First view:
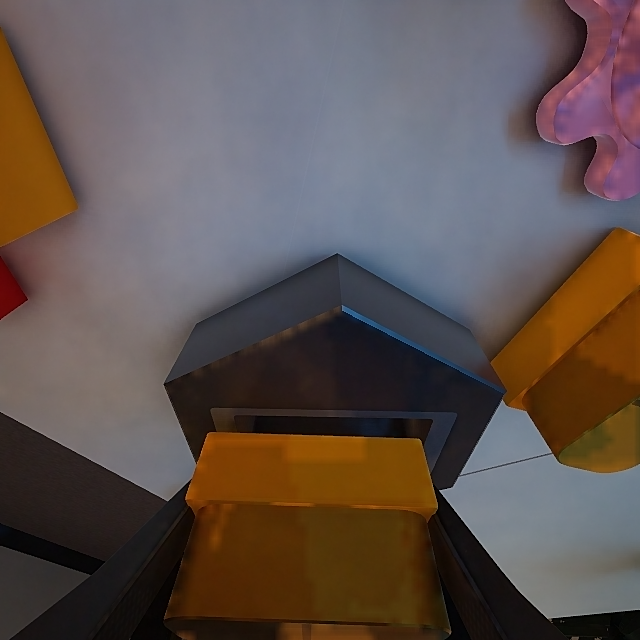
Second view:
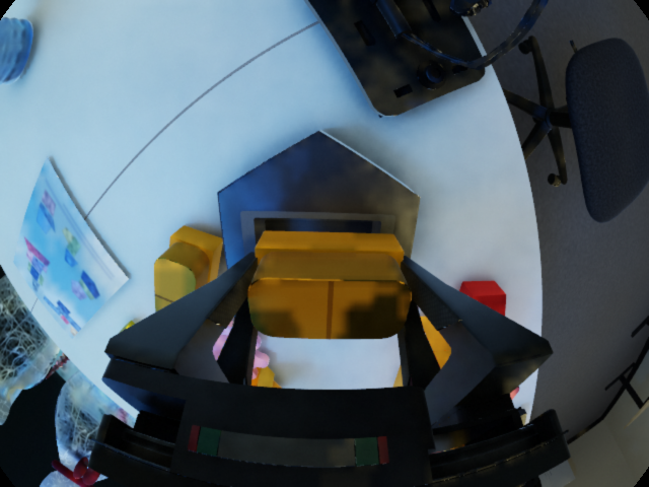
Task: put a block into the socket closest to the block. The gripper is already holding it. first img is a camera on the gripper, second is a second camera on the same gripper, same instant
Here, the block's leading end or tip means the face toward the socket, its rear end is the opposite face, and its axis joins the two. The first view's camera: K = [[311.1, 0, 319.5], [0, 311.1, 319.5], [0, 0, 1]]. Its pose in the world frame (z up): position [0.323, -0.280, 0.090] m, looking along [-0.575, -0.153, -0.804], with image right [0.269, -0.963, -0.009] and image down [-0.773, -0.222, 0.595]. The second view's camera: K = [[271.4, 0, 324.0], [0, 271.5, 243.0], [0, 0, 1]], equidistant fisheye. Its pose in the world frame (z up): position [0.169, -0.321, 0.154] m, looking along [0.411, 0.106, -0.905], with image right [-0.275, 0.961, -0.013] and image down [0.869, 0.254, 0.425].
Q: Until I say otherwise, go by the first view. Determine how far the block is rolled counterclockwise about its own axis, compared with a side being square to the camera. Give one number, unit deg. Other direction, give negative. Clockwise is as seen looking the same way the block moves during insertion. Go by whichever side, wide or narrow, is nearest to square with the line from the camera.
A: 1
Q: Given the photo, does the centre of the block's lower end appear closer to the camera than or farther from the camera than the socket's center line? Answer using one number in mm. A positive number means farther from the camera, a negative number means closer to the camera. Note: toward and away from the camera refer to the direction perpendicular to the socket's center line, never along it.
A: -3.1
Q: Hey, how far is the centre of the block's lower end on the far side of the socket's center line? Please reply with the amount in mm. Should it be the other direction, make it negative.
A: -3.1
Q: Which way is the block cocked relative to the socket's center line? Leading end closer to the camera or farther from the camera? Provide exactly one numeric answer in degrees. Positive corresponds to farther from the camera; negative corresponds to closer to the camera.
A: 0
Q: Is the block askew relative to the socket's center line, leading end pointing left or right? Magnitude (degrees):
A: right, 1°
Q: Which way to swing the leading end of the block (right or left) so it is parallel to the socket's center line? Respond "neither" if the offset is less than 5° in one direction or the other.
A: neither
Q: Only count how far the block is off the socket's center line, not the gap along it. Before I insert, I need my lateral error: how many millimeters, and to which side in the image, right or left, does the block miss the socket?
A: 5.9 mm, left
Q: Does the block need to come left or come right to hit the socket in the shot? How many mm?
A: Right, 5.9 mm
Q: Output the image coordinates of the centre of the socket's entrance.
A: [331, 445]
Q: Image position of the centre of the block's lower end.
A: [313, 462]
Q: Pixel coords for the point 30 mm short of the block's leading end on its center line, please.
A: [308, 581]
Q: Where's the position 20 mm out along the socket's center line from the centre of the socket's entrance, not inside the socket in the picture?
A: [333, 507]
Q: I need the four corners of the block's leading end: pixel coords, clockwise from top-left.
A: [206, 431], [421, 438], [402, 488], [224, 482]
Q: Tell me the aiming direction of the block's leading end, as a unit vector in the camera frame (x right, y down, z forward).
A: [0.02, -0.60, 0.80]
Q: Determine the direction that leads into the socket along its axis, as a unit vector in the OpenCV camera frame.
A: [0.01, -0.60, 0.80]
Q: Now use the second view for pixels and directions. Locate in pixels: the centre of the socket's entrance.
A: [316, 248]
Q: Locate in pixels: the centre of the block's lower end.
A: [328, 261]
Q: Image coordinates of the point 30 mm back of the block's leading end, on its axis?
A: [329, 297]
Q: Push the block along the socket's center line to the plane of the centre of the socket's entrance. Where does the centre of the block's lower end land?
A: [328, 253]
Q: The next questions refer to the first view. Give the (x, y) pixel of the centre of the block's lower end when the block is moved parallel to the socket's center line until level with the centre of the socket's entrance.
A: [314, 440]
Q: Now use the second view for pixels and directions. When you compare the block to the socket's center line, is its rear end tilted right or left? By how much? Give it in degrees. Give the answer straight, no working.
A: right, 1°
